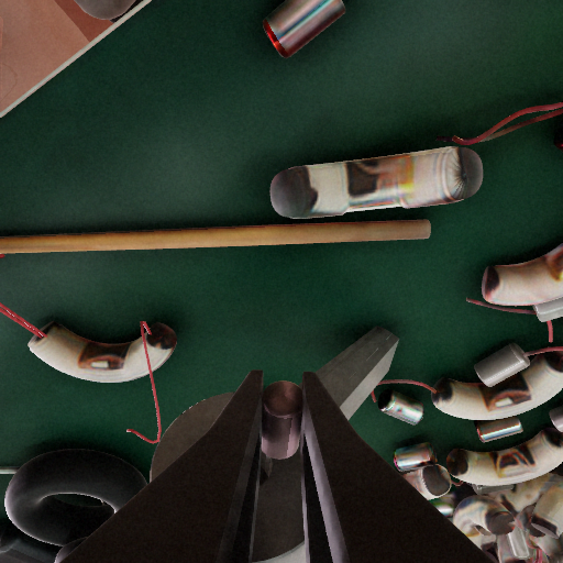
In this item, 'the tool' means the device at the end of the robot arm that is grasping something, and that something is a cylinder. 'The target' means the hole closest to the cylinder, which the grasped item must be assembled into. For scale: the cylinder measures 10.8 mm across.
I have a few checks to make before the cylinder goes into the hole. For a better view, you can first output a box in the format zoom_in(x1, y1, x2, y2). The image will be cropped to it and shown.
zoom_in(160, 380, 340, 560)
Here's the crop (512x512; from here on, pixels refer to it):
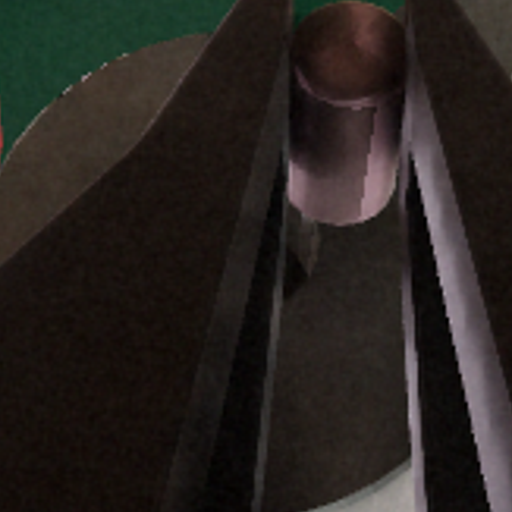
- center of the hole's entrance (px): [241, 237]
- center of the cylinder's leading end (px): [337, 176]
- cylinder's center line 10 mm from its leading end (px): [345, 108]
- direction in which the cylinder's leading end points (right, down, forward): [-0.08, 0.81, 0.58]
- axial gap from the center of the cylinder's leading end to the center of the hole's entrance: 12.7 mm
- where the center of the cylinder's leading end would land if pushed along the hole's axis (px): [326, 249]

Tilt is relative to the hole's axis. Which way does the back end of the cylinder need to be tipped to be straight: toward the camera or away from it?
The back end needs to be tipped toward the camera.

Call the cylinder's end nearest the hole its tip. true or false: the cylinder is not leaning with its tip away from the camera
true

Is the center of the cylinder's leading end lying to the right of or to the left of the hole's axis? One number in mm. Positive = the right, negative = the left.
8.6
